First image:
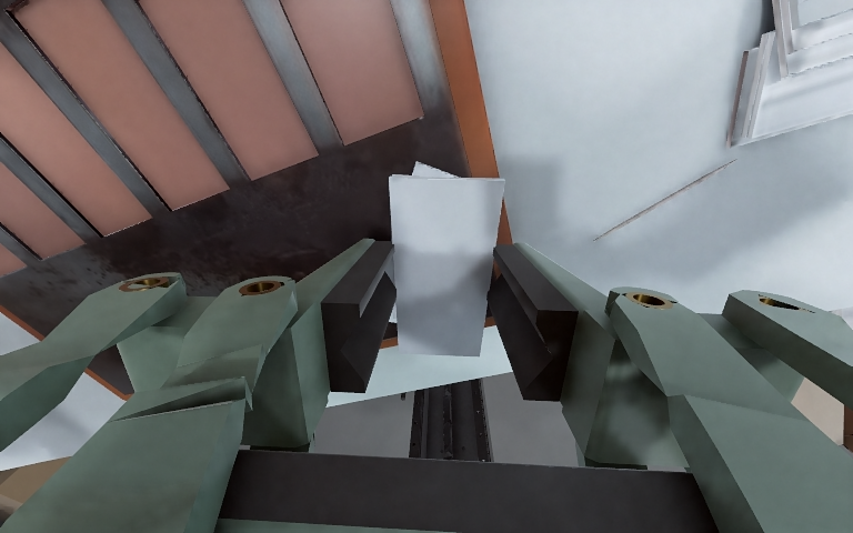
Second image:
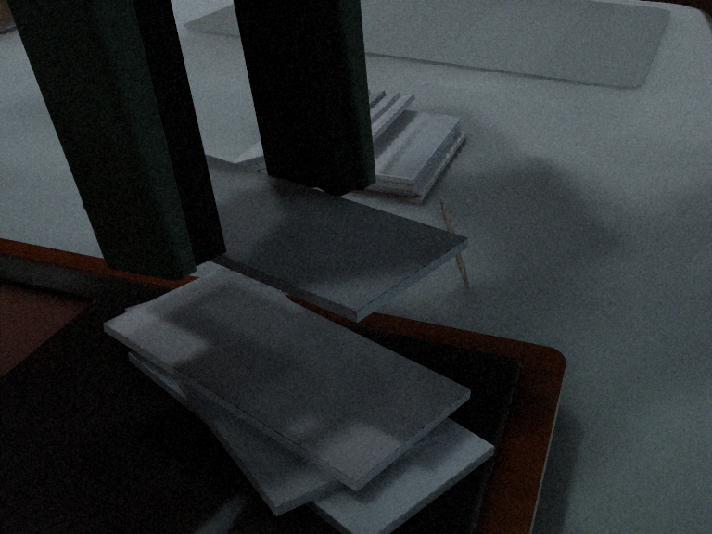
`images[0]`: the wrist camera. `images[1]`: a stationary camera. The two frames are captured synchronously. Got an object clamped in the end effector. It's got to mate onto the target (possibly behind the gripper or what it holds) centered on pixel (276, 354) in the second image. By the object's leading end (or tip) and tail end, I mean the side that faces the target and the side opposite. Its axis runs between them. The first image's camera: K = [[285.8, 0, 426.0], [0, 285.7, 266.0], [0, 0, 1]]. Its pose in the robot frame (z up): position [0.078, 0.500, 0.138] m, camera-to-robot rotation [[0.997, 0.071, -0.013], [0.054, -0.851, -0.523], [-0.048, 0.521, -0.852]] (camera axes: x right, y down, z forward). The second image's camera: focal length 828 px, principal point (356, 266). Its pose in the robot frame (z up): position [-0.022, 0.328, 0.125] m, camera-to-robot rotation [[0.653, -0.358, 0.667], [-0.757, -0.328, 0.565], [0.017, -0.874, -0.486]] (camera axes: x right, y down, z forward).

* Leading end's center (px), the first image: (442, 279)
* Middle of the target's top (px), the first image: (430, 260)
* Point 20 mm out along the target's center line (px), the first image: (428, 285)
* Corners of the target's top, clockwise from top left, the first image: (390, 174), (481, 180), (459, 324), (392, 319)
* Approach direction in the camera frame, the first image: [0.05, -0.52, 0.85]
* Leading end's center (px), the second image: (266, 227)
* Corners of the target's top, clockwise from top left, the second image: (100, 322), (222, 265), (473, 389), (357, 484)
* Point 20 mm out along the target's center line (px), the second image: (273, 271)
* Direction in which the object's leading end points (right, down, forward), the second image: [0.00, 0.88, 0.47]
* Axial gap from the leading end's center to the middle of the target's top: 25.8 mm
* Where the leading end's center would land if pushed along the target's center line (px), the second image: (270, 332)
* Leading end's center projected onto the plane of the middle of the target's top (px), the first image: (442, 247)
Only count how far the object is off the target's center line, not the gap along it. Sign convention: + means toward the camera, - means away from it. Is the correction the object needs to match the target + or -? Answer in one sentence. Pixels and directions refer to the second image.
The correction is +.
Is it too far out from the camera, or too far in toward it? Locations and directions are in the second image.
Too far out from the camera, 8.6 mm.
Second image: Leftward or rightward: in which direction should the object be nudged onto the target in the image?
Rightward
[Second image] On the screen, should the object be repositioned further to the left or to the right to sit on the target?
It should be repositioned further to the right.
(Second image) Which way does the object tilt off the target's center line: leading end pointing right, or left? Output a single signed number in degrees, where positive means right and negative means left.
0.7
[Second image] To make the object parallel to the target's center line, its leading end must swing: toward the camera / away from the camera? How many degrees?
0.9° away
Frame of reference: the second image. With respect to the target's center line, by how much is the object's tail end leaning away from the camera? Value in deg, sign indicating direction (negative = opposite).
0.9
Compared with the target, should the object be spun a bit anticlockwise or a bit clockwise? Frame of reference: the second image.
clockwise
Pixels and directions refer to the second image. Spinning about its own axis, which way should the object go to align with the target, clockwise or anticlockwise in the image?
It should go clockwise.
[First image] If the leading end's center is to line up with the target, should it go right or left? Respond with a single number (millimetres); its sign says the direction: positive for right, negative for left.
-5.2
